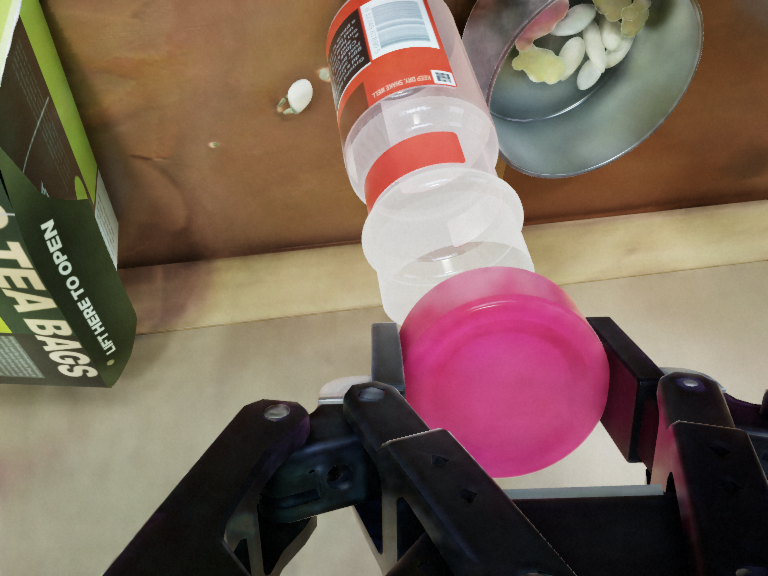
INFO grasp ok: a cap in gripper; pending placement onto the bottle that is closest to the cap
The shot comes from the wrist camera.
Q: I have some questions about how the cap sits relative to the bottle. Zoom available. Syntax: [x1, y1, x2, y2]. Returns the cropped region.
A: [270, 50, 730, 510]
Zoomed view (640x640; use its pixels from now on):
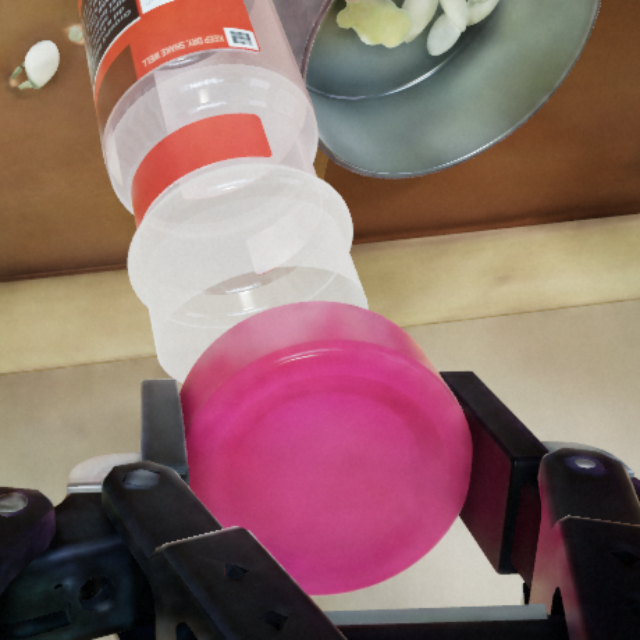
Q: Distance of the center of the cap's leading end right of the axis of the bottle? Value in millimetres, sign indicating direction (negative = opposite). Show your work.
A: Leading end at (307, 426), bottle at (243, 268)
Gap along the axis ≈ 41.1 mm
Pushed straight on, it lands at (261, 265)
Its miss has a component of 17.3 px right
Scale that way ≈ 4.51 px/mm
Offset = 17.3 / 4.51 = 3.8 mm
So: 3.8
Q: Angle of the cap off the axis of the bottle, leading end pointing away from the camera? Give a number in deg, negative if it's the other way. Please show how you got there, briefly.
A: If it were straight, the cap would be seen about 64° from end-on
It's seen about 30° from end-on
Its rear end leans 64 - 30 = 34° closer to the camera, so its leading end points farther from the camera
So: 34
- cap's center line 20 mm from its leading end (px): (327, 481)
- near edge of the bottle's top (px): (222, 196)
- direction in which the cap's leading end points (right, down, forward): [-0.01, -0.37, 0.93]
